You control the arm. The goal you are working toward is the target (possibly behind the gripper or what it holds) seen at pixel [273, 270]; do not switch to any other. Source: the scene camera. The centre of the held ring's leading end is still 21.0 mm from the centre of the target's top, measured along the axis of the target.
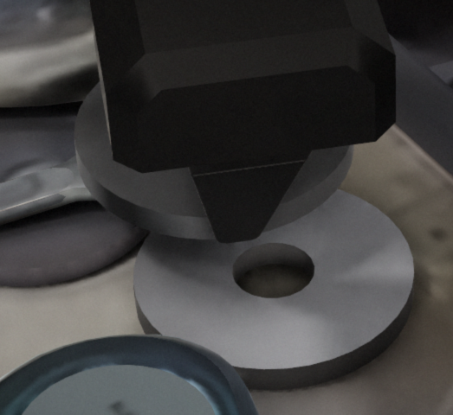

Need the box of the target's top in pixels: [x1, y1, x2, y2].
[132, 180, 414, 368]

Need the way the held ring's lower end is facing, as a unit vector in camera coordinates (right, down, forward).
[0.03, 0.75, 0.66]

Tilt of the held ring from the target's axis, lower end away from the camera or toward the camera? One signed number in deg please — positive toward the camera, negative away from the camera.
-0.6

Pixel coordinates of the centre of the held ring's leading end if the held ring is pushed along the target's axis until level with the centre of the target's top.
(219, 206)

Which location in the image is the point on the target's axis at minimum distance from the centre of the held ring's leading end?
(270, 210)

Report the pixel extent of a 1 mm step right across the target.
3.8

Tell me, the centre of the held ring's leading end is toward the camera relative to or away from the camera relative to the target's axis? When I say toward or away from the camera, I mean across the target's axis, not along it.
Away

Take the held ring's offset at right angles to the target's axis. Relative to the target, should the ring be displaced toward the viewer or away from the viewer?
Toward the viewer

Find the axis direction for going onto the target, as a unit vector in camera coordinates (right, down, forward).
[0.04, 0.76, 0.65]

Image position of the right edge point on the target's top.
(414, 262)

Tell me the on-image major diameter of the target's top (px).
281

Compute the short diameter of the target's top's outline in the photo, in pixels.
188

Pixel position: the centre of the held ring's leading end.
(215, 146)
